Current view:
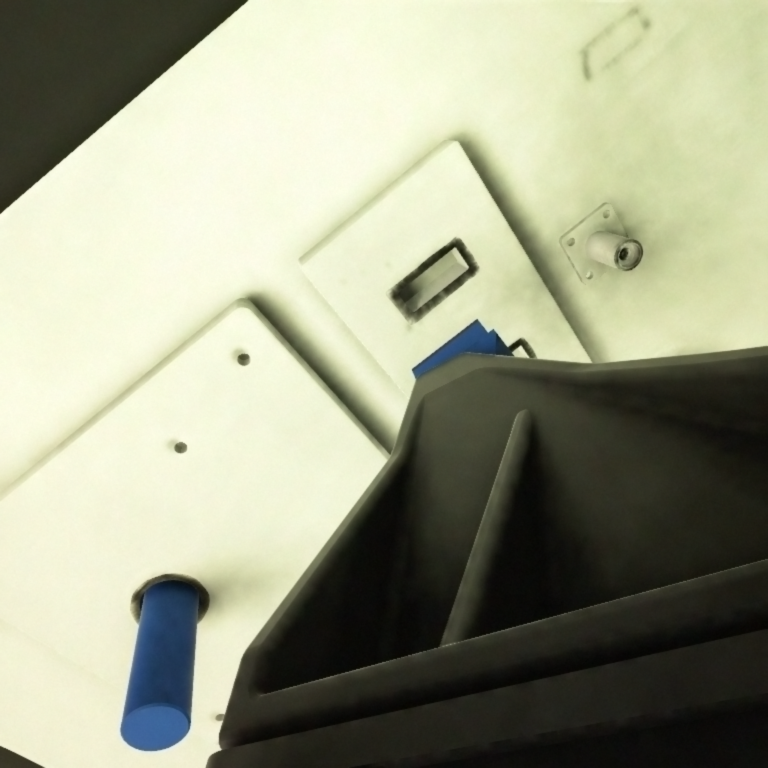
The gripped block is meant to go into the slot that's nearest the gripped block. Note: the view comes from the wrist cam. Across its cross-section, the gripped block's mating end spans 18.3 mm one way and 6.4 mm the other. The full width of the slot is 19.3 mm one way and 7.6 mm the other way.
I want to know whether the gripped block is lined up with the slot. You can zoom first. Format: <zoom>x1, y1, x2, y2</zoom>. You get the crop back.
<zoom>330, 170, 550, 390</zoom>
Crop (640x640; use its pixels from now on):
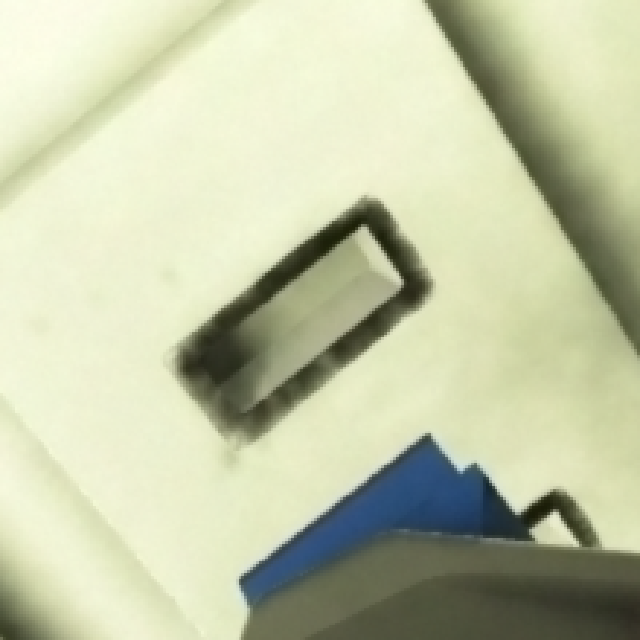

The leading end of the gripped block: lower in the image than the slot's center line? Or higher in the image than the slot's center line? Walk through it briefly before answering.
Leading end at (355, 535), slot at (302, 322)
Gap along the axis ≈ 29.7 mm
Pushed straight in, it lands at (248, 425)
Its miss has a component of 99.1 px toward the bottom of the picture
Scale that way ≈ 10.7 px/mm
Offset = 99.1 / 10.7 = 9.3 mm
Final answer: lower

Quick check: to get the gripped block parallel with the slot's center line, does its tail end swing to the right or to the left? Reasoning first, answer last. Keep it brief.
Leading end at (355, 535)
10 mm back along its center line: (387, 593)
If it were straight, that would be at (401, 583)
The difference has a component of 12.4 px to the left
At about 13.24 px/mm, that's 12.4 / 13.24 = 0.9 mm
Its tail end leans asin(0.9 / 10) = 5° that way, so its leading end points to the right
Final answer: right

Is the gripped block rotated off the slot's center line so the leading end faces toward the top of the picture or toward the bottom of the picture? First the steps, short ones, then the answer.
Leading end at (355, 535)
10 mm back along its center line: (387, 593)
If it were straight, that would be at (401, 583)
The difference has a component of 8.9 px toward the bottom of the picture
At about 12.94 px/mm, that's 8.9 / 12.94 = 0.7 mm
Its tail end leans asin(0.7 / 10) = 4° that way, so its leading end points toward the top of the picture
Final answer: up

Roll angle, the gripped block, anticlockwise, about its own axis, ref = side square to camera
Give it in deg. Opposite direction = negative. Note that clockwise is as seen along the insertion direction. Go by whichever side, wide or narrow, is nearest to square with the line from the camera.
+9

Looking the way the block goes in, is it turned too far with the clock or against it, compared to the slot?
Against it

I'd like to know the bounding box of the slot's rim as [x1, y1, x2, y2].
[195, 221, 409, 420]

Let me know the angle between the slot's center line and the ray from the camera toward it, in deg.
22 deg

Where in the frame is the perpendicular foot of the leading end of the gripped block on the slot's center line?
(422, 414)
